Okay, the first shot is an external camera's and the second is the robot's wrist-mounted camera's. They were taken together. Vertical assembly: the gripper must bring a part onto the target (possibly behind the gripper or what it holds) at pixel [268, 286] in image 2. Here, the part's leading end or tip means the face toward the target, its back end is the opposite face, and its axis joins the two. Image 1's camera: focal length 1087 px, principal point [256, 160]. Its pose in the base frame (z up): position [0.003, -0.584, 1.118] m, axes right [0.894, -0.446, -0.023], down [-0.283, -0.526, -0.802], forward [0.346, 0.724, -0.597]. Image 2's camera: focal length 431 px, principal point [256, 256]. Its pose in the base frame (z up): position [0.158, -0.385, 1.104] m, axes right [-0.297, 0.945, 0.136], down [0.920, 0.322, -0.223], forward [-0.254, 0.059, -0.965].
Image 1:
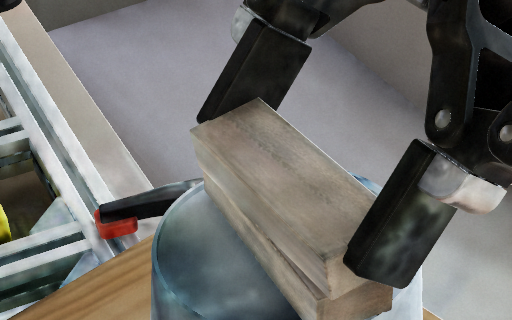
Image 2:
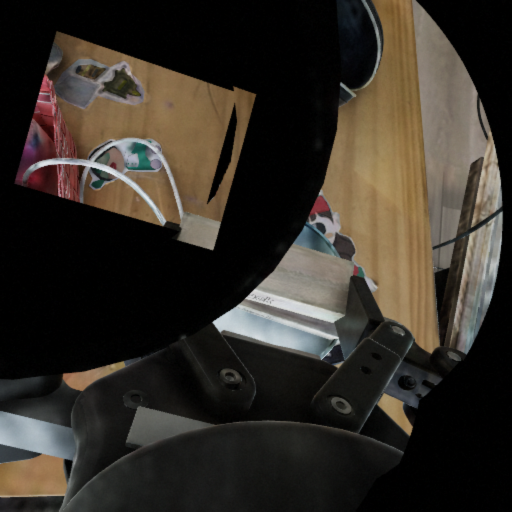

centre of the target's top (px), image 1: [291, 208]
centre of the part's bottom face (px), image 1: [295, 209]
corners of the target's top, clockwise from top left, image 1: [199, 153], [270, 131], [397, 272], [316, 302]
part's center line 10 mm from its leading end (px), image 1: [290, 182]
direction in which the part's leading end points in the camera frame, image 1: [0.18, 0.78, 0.61]
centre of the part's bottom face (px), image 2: [257, 274]
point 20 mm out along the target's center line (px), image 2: [277, 278]
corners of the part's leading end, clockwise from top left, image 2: [181, 225], [341, 272], [333, 323], [165, 276]
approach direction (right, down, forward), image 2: [-0.14, 0.22, 0.97]
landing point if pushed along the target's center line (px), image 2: [256, 276]
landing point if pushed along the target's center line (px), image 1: [295, 224]
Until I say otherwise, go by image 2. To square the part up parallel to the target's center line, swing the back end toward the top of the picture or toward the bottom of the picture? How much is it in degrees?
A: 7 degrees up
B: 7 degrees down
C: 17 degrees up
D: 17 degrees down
B
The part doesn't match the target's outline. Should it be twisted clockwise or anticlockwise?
clockwise
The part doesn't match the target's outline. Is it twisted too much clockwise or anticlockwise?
anticlockwise
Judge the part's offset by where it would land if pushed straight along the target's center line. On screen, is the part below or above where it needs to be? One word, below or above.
above
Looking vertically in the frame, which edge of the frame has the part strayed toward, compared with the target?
The top edge
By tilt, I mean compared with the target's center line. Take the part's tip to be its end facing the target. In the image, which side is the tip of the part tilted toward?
Left
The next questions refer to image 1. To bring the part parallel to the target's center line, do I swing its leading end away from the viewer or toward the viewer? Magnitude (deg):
2 degrees toward
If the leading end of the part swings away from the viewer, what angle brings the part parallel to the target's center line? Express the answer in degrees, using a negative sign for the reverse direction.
-2
